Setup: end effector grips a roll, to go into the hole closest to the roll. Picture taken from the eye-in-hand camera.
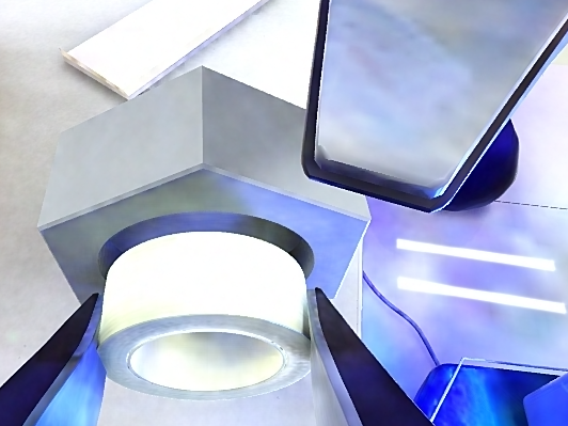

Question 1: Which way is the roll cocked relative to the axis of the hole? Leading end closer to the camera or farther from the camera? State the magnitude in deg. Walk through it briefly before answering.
If it were straight, the roll would be seen about 66° from end-on
It's seen about 61° from end-on
Its back end leans 66 - 61 = 5° closer to the camera, so its leading end points farther from the camera
So: 5° farther

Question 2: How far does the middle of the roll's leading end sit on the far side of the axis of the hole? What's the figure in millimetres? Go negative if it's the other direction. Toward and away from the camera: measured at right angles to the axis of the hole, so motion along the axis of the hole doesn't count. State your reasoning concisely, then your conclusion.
Leading end at (206, 287), hole at (207, 269)
Gap along the axis ≈ 4.2 mm
Pushed straight in, it lands at (206, 270)
Its miss has a component of 1.3 px farther from the camera
Scale that way ≈ 1.9 px/mm
Offset = 1.3 / 1.9 = 0.7 mm
So: +0.7

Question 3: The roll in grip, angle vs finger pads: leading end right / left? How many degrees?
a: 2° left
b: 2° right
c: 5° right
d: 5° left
a

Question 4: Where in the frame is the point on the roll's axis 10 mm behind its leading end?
(207, 328)

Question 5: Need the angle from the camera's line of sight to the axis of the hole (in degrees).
64

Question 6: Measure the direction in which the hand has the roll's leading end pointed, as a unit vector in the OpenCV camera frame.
[-0.03, -0.70, 0.71]

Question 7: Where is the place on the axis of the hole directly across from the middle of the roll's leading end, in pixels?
(207, 285)
